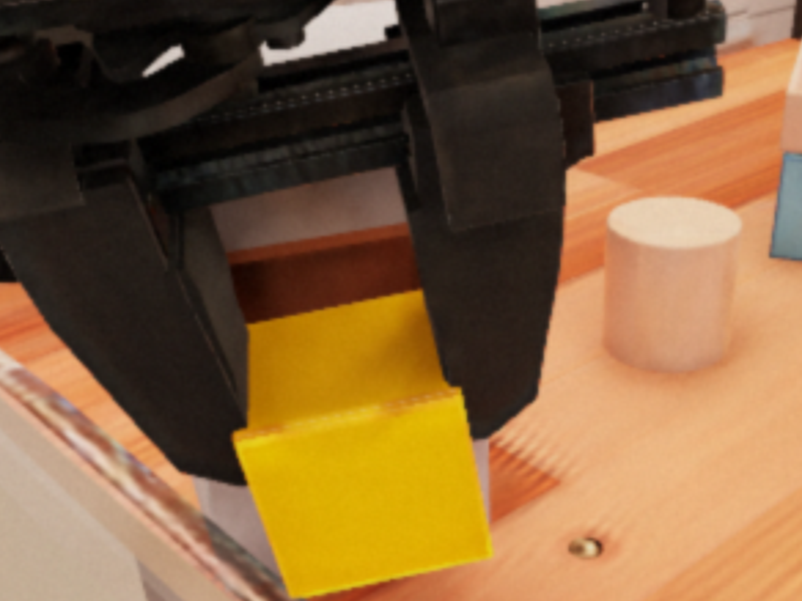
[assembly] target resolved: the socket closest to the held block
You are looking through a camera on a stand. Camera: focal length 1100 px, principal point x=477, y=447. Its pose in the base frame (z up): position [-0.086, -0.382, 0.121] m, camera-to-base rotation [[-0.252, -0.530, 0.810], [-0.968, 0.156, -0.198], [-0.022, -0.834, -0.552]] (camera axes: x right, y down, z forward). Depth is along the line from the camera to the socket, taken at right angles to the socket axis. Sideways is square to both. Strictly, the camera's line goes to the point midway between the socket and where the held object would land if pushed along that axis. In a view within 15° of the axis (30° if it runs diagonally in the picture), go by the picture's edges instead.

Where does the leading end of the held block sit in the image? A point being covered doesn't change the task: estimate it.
x=358, y=385

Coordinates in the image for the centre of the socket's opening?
x=346, y=348

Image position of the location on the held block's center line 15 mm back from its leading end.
x=365, y=444

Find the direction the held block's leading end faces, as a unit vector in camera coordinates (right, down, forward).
[-0.15, -0.60, 0.78]

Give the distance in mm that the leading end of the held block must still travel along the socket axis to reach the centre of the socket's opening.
4.8 mm

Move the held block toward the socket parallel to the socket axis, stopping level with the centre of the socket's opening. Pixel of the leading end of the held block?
x=349, y=371

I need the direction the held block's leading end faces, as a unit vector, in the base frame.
[0.99, -0.10, 0.07]

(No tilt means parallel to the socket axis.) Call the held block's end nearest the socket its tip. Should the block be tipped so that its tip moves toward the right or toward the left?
Its tip should move toward the left.

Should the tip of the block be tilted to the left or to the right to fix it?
The tip should be tilted to the left.

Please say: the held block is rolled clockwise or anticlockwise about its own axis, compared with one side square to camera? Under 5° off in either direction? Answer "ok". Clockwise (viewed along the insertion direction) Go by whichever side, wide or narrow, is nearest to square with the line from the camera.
Anticlockwise

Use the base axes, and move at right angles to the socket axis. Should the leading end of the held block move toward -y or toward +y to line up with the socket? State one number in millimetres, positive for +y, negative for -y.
0.2

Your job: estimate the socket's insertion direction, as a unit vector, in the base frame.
[0.99, 0.12, 0.00]

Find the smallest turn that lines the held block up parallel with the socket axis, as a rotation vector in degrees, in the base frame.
[-1, 4, 13]

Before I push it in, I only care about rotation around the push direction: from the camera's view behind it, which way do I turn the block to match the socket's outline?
Clockwise

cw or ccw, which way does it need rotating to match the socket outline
cw

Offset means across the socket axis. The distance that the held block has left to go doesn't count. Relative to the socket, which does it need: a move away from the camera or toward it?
toward

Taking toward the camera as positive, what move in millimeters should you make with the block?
3.8 mm

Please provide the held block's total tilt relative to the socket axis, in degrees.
13
